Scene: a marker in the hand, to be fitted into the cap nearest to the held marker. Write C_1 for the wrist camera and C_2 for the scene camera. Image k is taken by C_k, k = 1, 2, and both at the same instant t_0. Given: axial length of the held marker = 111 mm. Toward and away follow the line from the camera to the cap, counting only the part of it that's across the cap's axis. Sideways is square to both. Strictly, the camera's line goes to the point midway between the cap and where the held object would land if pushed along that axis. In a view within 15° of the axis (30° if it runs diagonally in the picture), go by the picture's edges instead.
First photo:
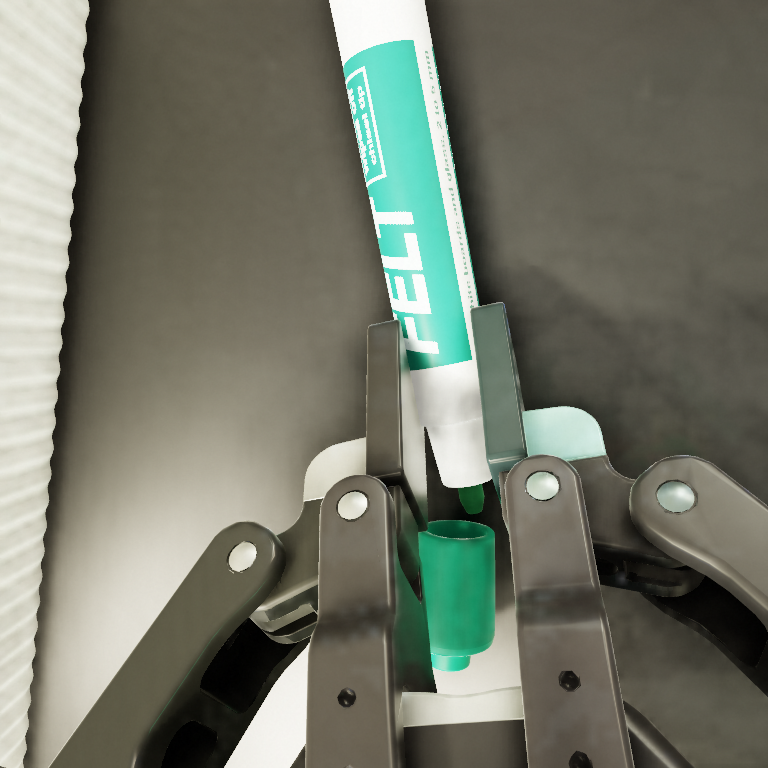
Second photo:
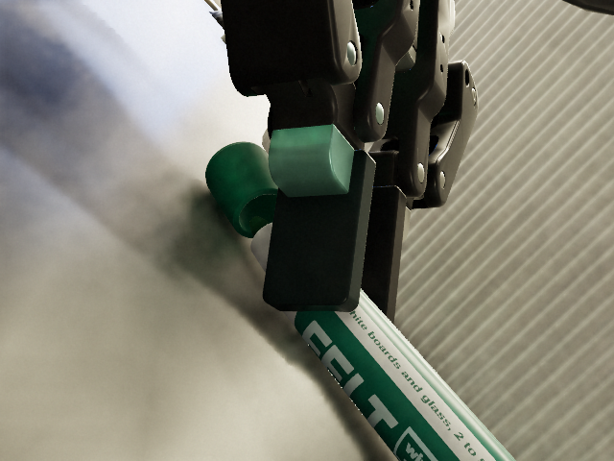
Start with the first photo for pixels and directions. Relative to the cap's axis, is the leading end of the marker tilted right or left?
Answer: Right
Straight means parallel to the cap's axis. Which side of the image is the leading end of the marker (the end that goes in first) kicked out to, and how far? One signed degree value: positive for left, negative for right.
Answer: -13.6°
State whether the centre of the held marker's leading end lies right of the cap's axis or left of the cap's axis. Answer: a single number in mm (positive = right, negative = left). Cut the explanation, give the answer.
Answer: 4
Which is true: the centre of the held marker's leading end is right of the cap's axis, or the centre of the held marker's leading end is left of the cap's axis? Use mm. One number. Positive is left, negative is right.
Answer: -4
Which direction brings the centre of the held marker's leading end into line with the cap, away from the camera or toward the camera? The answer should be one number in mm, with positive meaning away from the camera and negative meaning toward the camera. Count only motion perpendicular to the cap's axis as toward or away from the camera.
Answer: -2
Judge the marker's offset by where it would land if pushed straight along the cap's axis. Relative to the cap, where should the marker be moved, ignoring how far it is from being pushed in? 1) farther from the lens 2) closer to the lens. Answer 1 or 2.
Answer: 2
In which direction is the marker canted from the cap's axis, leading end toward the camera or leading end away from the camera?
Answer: Away
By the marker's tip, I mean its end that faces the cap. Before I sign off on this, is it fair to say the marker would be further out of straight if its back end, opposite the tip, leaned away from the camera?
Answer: No
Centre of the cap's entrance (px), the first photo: [456, 529]
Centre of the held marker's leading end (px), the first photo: [474, 512]
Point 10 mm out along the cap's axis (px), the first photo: [459, 482]
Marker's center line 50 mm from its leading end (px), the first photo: [430, 279]
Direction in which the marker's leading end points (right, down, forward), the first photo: [0.20, 0.98, 0.09]
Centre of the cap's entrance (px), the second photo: [263, 214]
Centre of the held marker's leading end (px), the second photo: [254, 220]
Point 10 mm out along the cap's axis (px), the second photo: [277, 236]
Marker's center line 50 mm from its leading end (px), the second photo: [369, 358]
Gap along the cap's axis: 3 mm
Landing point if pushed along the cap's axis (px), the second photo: [249, 213]
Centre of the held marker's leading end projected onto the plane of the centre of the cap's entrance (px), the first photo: [474, 528]
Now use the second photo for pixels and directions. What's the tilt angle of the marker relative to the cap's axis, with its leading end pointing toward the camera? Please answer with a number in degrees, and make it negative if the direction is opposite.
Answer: 12.4
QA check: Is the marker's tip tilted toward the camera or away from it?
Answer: The tip is tilted 12.4° toward the camera.
